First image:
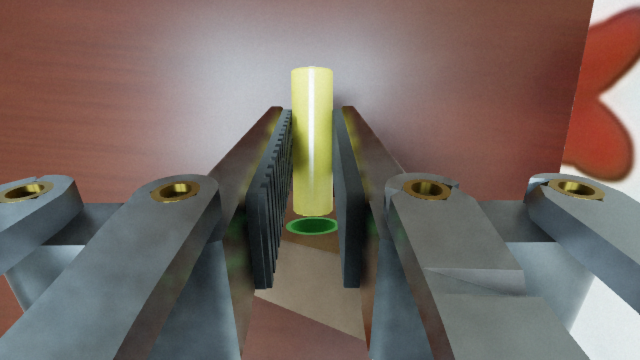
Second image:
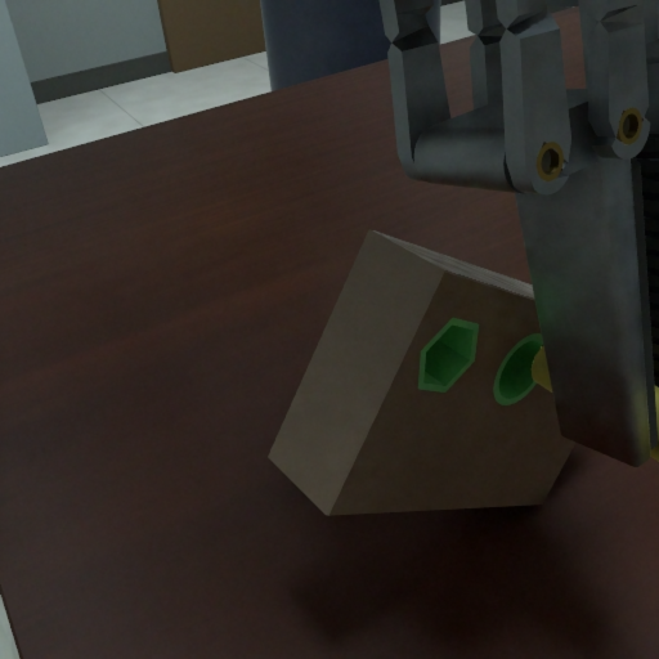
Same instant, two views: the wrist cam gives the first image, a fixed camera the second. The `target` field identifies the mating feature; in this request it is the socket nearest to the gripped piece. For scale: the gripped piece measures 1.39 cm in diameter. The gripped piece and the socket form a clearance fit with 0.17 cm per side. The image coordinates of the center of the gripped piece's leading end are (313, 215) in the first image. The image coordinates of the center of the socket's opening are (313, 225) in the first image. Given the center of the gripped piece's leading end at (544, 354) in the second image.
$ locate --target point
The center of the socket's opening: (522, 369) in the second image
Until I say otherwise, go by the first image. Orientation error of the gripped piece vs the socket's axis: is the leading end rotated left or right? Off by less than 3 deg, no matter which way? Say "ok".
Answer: ok
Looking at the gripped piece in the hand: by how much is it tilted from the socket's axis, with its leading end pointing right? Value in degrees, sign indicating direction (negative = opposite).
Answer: -1
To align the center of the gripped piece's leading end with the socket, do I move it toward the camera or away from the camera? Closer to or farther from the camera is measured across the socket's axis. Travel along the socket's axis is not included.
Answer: Away
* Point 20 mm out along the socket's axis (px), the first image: (311, 174)
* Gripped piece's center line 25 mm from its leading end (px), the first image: (312, 145)
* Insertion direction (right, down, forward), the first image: [0.02, 0.98, 0.18]
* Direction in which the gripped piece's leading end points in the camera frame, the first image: [0.00, 0.98, 0.17]
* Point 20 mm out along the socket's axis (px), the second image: (584, 408)
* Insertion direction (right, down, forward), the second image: [-0.60, -0.44, 0.67]
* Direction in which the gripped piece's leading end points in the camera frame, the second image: [-0.58, -0.45, 0.68]
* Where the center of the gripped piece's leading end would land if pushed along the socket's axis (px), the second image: (523, 342)
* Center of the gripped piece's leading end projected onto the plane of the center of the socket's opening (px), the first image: (313, 233)
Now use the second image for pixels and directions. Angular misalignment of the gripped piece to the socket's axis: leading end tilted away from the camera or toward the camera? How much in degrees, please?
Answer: 0 deg
